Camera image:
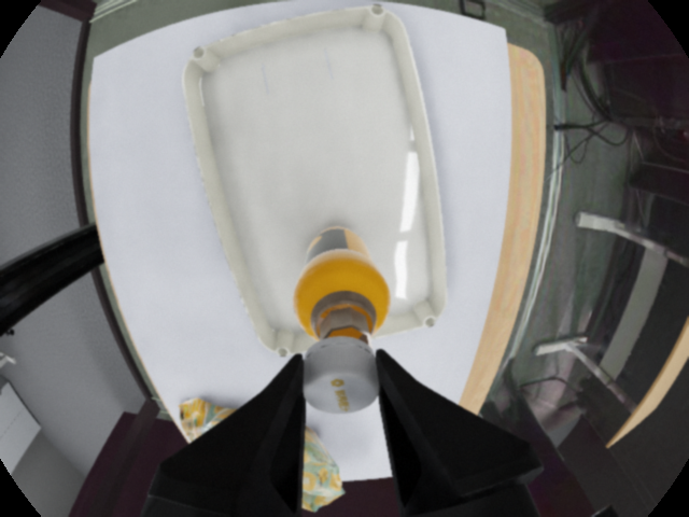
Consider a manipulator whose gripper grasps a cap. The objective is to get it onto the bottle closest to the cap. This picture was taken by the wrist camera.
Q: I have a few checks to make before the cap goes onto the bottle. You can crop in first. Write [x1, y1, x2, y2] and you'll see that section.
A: [280, 290, 420, 430]
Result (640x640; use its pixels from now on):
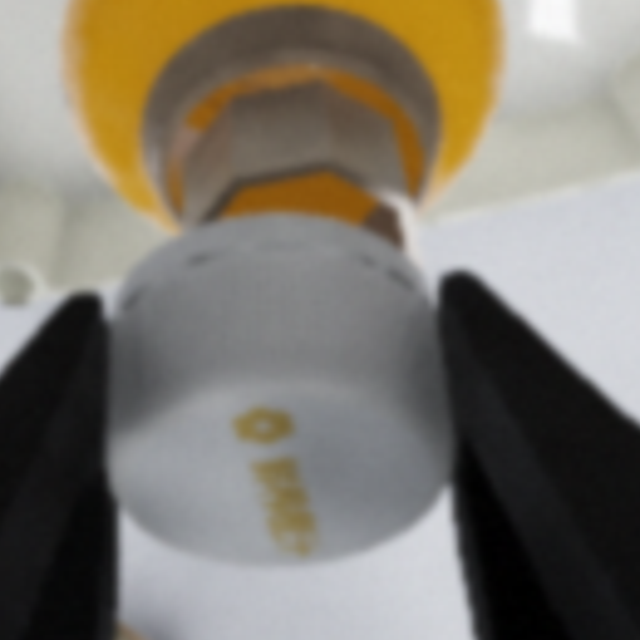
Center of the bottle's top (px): (304, 260)
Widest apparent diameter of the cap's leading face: 325 px
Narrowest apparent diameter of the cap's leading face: 209 px
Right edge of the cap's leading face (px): (435, 311)
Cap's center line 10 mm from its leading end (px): (277, 406)
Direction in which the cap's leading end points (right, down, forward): [-0.05, -0.46, 0.88]
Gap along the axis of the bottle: 12.1 mm
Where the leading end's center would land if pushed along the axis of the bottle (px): (268, 249)
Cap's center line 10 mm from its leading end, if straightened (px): (278, 397)

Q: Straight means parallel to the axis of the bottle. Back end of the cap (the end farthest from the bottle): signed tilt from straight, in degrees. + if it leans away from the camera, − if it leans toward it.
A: 7°

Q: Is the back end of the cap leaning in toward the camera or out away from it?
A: away

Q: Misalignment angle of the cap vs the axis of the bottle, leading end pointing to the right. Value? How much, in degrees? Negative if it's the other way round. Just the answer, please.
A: 1

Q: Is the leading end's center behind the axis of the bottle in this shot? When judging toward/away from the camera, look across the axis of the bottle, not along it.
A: No
